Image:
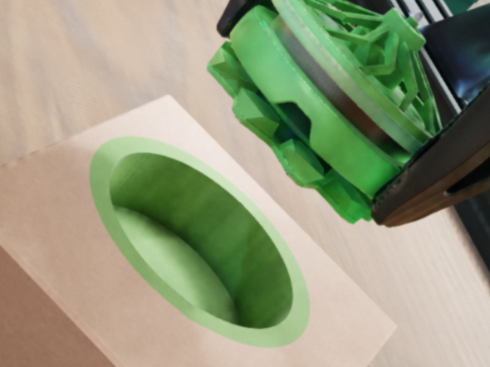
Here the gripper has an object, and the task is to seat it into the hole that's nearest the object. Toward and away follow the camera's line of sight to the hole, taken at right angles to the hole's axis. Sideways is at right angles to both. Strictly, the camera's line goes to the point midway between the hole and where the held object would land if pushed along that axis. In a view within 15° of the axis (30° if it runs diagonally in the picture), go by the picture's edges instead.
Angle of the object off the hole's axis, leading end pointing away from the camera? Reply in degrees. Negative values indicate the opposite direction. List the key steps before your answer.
If it were straight, the object would be seen about 67° from end-on
It's seen about 79° from end-on
Its upper end leans 79 - 67 = 12° away from the camera, so its leading end points towards the camera
Final answer: -12
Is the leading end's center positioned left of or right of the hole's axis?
Left
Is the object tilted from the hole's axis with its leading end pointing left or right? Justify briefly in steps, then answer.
Leading end at [287, 140]
30 mm back along its center line: [391, 42]
If it were straight, that would be at [381, 39]
The difference has a component of 9.0 px right
At about 4.9 px/mm, that's 9.0 / 4.9 = 1.8 mm
Its upper end leans asin(1.8 / 30) = 3° that way, so its leading end points left
Final answer: Left
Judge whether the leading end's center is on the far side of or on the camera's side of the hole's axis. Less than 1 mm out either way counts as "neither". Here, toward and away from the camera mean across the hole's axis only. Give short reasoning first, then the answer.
Leading end at [287, 140], hole at [203, 237]
Gap along the axis ≈ 33.0 mm
Pushed straight in, it lands at [194, 240]
Its miss has a component of 8.1 px towards the camera
Scale that way ≈ 2.12 px/mm
Offset = 8.1 / 2.12 = 3.8 mm
Final answer: Camera's side
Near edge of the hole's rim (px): [163, 281]
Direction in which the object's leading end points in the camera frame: [-0.70, 0.66, 0.27]
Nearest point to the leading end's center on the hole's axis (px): [296, 139]
